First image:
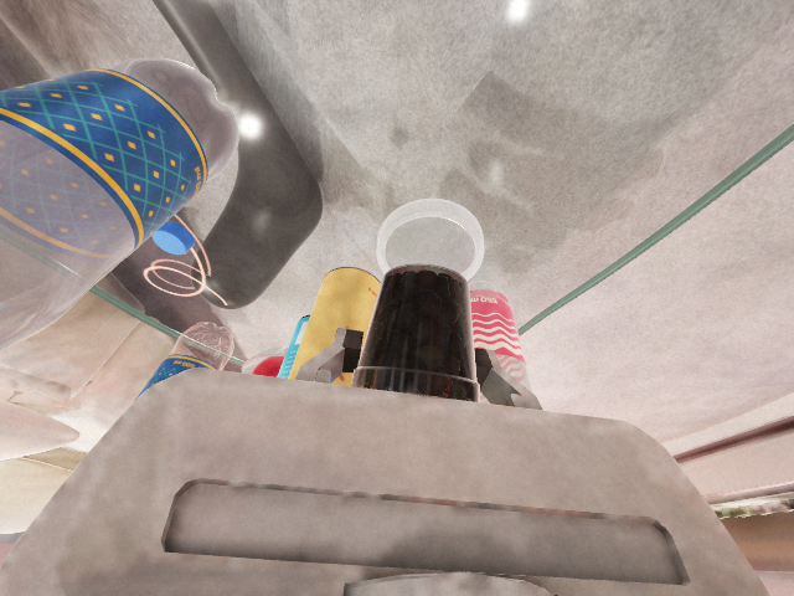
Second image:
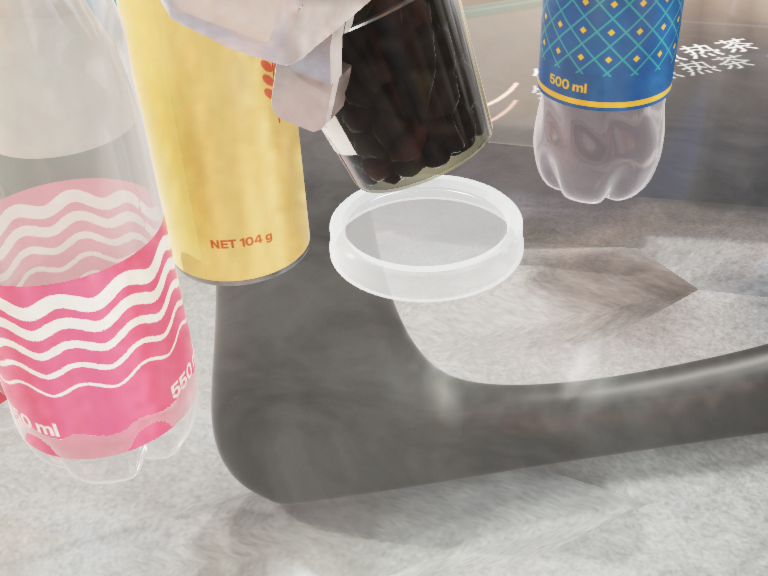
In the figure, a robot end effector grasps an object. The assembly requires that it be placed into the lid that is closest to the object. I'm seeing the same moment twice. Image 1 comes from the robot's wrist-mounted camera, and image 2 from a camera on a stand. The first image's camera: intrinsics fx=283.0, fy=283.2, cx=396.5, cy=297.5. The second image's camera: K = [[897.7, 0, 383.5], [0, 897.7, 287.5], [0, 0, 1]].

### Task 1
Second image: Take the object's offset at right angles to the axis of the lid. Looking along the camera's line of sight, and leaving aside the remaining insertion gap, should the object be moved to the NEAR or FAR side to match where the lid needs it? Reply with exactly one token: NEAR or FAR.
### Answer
NEAR
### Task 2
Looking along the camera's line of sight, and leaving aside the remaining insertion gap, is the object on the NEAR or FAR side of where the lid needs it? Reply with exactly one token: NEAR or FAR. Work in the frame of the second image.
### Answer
FAR
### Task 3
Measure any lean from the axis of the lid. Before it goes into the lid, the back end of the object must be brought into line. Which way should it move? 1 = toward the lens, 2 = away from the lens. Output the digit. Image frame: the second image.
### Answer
1
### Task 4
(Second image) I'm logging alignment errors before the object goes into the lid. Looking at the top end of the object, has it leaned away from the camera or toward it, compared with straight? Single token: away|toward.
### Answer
away
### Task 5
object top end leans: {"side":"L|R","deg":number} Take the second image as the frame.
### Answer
{"side":"L","deg":21}
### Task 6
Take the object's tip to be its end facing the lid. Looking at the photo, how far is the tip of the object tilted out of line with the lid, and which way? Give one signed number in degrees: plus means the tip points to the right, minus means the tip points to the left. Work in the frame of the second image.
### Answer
21°
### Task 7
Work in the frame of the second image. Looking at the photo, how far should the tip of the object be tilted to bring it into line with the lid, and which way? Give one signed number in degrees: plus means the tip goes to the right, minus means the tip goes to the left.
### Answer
-21°
